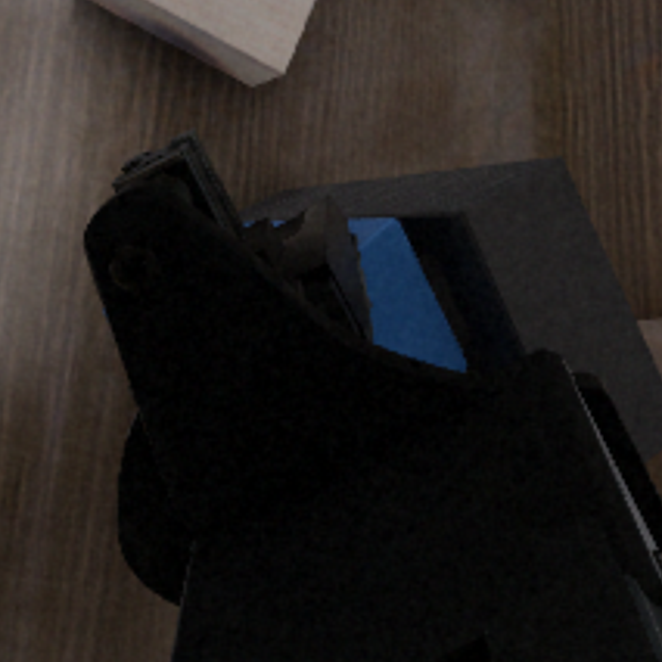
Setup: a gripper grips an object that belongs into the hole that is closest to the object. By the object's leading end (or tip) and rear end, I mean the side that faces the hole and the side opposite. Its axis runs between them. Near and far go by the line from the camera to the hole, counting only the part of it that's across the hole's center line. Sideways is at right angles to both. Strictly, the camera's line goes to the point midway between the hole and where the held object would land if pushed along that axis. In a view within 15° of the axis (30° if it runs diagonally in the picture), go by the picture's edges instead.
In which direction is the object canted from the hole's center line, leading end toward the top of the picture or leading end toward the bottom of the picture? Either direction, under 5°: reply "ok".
up
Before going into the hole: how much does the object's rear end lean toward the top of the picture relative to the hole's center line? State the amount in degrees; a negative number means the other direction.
-10
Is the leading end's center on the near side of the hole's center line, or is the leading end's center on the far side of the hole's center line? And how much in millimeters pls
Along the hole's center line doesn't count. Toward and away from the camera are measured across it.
near side, 10.4 mm
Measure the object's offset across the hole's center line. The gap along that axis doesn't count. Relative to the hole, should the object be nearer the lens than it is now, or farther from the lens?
Farther
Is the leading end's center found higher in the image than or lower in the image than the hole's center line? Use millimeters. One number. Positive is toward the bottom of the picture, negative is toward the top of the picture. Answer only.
-13.3
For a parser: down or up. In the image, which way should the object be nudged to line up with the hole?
down
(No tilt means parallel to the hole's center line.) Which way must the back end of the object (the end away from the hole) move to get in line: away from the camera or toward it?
Away from the camera
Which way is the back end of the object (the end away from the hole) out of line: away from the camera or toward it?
Toward it
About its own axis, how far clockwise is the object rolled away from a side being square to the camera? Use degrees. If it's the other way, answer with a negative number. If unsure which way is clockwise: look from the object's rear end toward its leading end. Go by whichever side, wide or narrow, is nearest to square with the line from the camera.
23
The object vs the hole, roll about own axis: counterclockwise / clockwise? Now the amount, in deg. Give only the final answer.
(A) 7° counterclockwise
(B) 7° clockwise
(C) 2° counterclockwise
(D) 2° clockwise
B
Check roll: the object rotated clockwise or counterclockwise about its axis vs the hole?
clockwise
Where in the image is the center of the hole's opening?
[396, 329]
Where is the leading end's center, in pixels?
[328, 286]
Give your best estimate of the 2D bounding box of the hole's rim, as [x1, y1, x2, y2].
[309, 250, 512, 433]
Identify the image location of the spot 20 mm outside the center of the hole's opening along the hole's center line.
[311, 380]
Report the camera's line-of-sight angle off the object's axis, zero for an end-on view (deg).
62°
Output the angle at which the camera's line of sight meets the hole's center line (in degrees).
70°
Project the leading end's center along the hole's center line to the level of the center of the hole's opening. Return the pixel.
[379, 257]
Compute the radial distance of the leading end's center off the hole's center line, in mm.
16.9 mm
